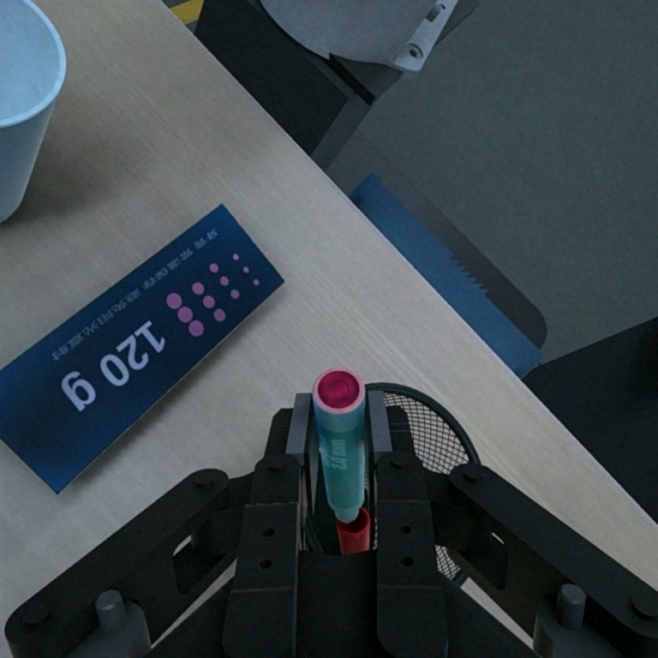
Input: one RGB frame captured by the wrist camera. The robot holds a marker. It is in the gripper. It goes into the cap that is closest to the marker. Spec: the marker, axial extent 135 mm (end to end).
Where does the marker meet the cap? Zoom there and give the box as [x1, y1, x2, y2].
[300, 450, 400, 550]
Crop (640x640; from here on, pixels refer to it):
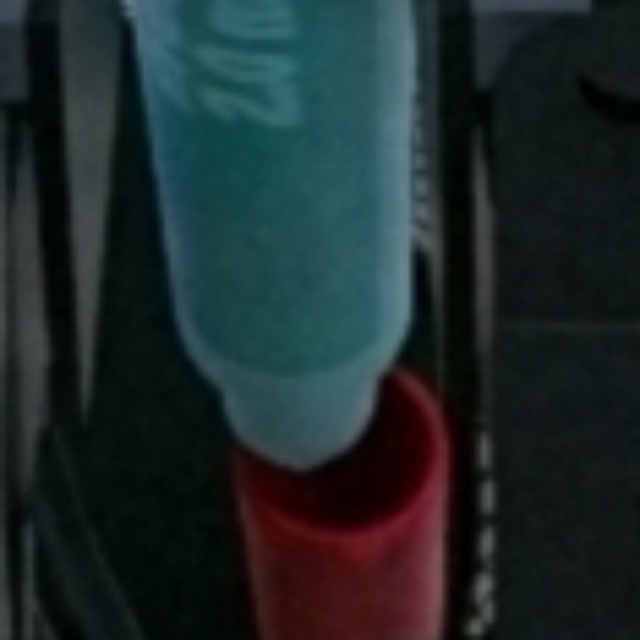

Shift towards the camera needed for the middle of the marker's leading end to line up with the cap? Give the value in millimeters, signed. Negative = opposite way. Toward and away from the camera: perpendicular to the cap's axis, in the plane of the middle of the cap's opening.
-2.0

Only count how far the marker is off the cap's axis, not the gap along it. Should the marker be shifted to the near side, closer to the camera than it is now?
No

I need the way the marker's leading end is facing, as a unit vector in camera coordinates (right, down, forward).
[0.04, 0.56, 0.83]

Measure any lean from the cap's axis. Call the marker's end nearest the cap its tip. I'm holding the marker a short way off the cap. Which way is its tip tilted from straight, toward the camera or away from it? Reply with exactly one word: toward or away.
away

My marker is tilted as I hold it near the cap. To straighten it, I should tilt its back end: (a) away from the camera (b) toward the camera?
a

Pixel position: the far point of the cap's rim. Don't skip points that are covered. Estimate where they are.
(334, 363)

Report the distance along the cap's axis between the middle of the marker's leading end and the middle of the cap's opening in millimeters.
3.5 mm

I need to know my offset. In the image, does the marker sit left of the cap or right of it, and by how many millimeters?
Left of it, 2.8 mm

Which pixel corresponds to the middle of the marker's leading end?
(303, 448)

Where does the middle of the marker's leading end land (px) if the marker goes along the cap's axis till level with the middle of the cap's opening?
(304, 471)

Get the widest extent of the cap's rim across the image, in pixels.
179 px

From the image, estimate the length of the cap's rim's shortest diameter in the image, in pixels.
163 px

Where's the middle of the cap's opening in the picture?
(339, 445)

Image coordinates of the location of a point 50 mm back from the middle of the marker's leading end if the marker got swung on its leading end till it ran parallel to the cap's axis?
(275, 71)
